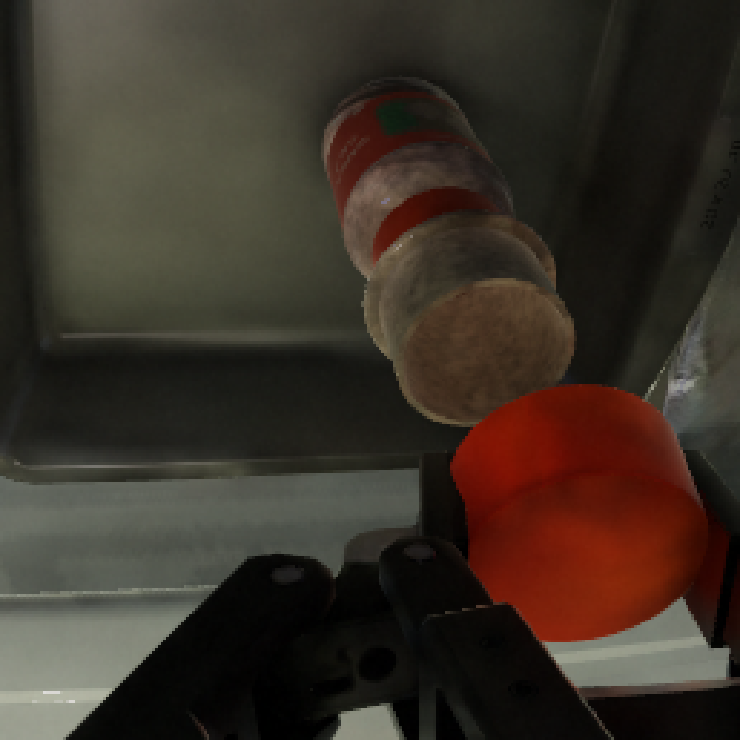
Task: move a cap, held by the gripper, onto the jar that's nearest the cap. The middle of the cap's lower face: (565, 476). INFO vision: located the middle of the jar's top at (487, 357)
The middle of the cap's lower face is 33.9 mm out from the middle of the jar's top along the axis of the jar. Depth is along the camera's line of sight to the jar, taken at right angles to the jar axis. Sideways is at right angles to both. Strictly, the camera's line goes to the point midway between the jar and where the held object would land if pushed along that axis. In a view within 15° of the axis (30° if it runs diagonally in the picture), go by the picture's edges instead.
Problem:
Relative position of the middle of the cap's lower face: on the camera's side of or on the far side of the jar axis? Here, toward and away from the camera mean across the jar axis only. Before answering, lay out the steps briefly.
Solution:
Leading end at (565, 476), jar at (487, 357)
Gap along the axis ≈ 33.9 mm
Pushed straight on, it lands at (513, 365)
Its miss has a component of 17.4 px away from the camera
Scale that way ≈ 3.6 px/mm
Offset = 17.4 / 3.6 = 4.8 mm
Answer: Far side
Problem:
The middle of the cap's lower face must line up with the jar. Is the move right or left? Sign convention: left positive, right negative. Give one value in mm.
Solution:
4.2
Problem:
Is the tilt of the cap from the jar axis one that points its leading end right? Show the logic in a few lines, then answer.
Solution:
Leading end at (565, 476)
20 mm back along its center line: (584, 558)
If it were straight, that would be at (602, 557)
The difference has a component of 17.0 px left
At about 5.91 px/mm, that's 17.0 / 5.91 = 2.9 mm
Its rear end leans asin(2.9 / 20) = 8° that way, so its leading end points right
Answer: Yes
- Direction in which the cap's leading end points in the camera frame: [-0.05, -0.65, 0.76]
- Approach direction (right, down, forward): [-0.21, -0.65, 0.73]
